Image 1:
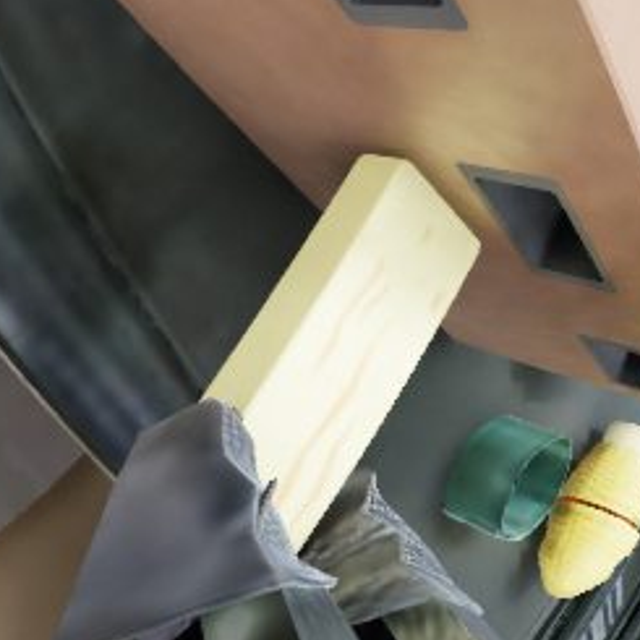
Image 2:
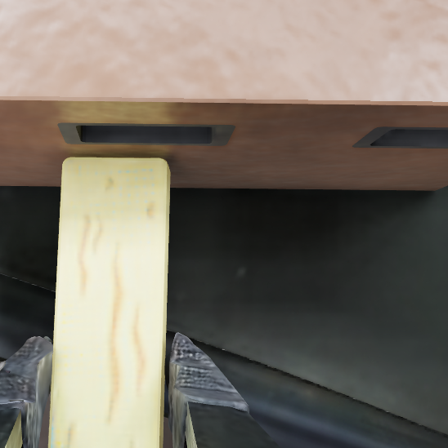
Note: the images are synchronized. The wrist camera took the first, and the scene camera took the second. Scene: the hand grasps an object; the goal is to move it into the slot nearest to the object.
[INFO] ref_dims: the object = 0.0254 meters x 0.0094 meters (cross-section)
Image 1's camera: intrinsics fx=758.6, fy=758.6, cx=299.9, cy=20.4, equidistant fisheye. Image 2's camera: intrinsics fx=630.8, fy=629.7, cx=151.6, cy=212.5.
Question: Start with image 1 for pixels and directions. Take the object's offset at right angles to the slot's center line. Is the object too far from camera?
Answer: Yes

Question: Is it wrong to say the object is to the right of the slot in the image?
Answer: Yes

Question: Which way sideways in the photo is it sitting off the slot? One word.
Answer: left

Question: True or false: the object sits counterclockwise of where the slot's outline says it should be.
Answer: True.

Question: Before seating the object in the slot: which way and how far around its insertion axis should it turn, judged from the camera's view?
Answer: clockwise 6.3°

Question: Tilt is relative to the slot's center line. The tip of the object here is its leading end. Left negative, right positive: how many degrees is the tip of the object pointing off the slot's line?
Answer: 1.8°

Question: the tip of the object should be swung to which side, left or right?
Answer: left

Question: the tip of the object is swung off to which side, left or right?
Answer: right

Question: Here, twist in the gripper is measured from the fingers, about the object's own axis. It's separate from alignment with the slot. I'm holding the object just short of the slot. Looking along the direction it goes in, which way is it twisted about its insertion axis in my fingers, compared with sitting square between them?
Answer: Counterclockwise

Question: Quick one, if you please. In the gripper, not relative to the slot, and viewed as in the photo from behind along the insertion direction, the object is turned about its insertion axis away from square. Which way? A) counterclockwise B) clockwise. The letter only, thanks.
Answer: A

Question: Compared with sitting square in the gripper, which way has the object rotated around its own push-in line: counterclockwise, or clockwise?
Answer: It has rotated counterclockwise, by 7.9 degrees.
